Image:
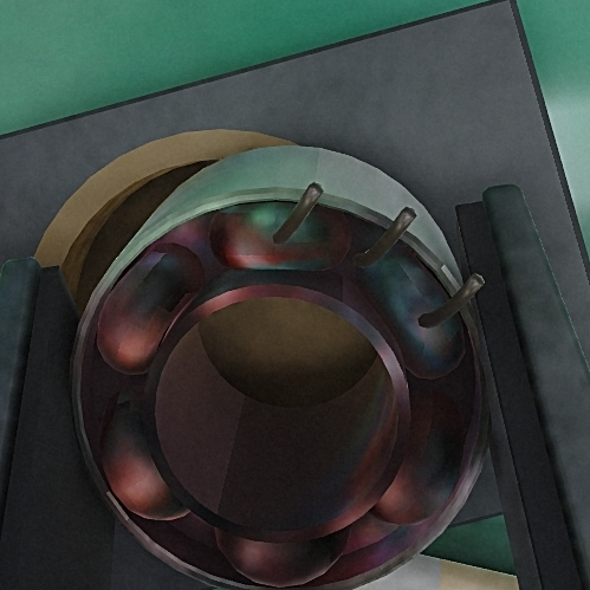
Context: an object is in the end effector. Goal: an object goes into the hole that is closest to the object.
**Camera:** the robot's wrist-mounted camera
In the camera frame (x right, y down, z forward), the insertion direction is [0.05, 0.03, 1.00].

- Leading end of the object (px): (291, 313)
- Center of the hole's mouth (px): (220, 333)
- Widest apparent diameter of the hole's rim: 352 px
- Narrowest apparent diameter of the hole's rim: 345 px
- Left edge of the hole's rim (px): (47, 332)
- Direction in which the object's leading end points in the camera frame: [0.08, -0.12, 0.99]

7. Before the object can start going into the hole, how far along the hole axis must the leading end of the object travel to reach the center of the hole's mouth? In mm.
Can't tell exactly from nearly end-on: probably 8 to 27 mm. A side view would help.
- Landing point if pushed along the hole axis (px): (292, 303)

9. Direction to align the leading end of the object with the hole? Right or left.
Left

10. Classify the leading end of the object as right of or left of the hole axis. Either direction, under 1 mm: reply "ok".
Right

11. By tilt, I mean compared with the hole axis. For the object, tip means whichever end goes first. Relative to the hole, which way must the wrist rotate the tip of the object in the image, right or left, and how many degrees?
Left, 2 degrees

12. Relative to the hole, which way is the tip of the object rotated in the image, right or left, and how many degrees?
Right, 2 degrees

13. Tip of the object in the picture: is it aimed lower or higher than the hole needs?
higher

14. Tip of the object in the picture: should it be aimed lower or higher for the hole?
lower

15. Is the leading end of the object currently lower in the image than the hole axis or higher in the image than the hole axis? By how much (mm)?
Higher, 4.4 mm

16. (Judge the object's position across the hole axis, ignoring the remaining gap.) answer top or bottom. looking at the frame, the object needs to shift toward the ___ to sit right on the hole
bottom

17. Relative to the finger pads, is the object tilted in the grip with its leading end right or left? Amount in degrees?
0°
